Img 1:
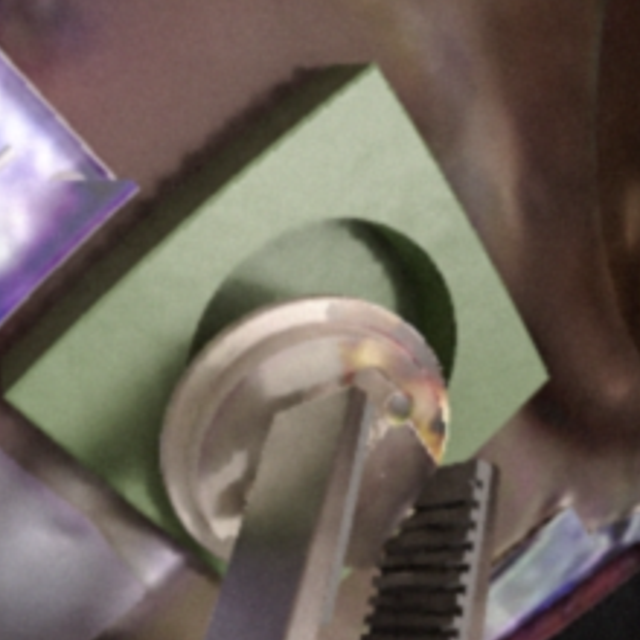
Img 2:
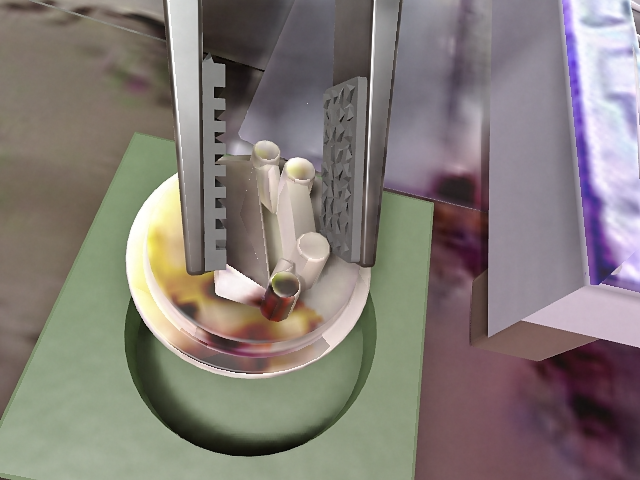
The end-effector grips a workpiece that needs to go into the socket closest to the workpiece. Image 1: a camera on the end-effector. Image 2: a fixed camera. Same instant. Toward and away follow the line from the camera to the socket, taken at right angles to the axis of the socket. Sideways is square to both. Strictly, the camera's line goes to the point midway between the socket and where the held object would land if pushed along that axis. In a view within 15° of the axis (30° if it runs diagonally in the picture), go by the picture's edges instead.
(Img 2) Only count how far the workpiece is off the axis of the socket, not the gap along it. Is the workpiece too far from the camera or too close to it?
Too far from the camera, by 16 mm.
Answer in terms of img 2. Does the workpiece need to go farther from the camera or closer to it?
Closer to the camera, by 16 mm.
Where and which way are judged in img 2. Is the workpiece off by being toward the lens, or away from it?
Away from the lens, 16 mm.
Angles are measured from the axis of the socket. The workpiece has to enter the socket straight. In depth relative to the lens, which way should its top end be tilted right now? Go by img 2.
Toward the lens
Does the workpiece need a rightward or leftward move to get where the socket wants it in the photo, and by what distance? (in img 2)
Rightward, 2 mm
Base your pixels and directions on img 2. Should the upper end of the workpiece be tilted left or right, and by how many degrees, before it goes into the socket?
Left, 5 degrees
